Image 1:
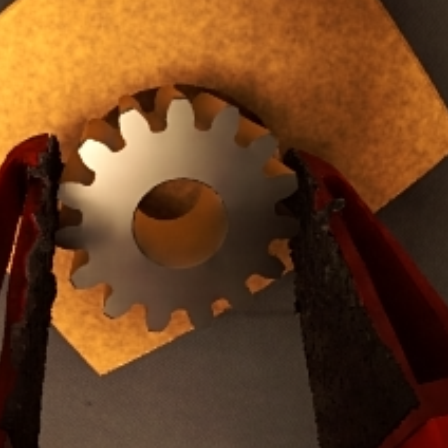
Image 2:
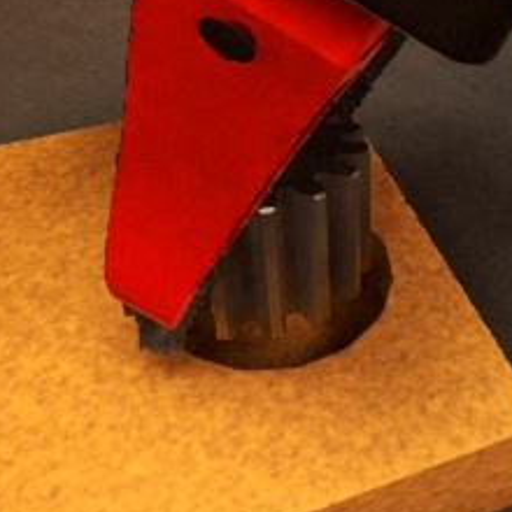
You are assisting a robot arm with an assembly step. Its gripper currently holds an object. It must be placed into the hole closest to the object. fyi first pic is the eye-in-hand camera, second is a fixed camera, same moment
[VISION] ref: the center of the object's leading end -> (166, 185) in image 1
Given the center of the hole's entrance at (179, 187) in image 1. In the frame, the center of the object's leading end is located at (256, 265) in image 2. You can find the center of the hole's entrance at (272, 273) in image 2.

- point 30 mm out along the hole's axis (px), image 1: (171, 245)
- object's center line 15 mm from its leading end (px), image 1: (174, 206)
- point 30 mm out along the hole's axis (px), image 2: (261, 149)
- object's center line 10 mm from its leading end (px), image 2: (252, 220)
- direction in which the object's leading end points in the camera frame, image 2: [-0.03, 0.85, 0.53]
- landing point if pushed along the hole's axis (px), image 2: (258, 281)
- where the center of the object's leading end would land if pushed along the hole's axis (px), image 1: (167, 179)
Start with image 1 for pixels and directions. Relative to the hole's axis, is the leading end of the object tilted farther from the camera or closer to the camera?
farther
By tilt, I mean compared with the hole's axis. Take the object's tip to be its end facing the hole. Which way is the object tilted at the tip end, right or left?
Left
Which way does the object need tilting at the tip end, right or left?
Right
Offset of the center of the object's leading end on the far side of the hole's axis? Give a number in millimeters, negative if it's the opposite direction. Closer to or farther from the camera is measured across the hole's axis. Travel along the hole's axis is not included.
-1
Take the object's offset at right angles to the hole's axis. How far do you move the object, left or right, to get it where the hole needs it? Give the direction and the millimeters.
3 mm right
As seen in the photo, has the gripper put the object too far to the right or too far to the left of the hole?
It has put it too far to the left.
